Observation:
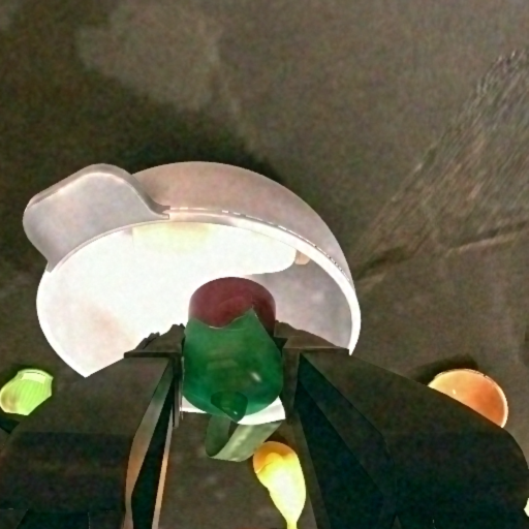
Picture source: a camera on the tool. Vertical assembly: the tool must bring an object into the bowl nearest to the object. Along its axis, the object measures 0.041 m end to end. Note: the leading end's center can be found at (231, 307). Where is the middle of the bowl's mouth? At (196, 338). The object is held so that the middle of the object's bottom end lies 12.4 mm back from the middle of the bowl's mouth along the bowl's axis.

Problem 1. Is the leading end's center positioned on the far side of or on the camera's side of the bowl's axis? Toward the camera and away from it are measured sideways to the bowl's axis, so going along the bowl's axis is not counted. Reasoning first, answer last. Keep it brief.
Leading end at (231, 307), bowl at (196, 338)
Gap along the axis ≈ 12.4 mm
Pushed straight in, it lands at (232, 278)
Its miss has a component of 60.7 px towards the camera
Scale that way ≈ 1.78 px/mm
Offset = 60.7 / 1.78 = 34.1 mm
Answer: Camera's side
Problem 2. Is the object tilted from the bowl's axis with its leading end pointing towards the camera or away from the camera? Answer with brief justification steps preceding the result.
Leading end at (231, 307)
30 mm back along its center line: (230, 385)
If it were straight, that would be at (229, 391)
The difference has a component of 5.1 px towards the camera
At about 1.87 px/mm, that's 5.1 / 1.87 = 2.7 mm
Its tail end leans asin(2.7 / 30) = 5° that way, so its leading end points away from the camera
Answer: Away
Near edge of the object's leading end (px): (234, 274)
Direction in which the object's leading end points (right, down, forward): [0.06, -0.74, 0.67]
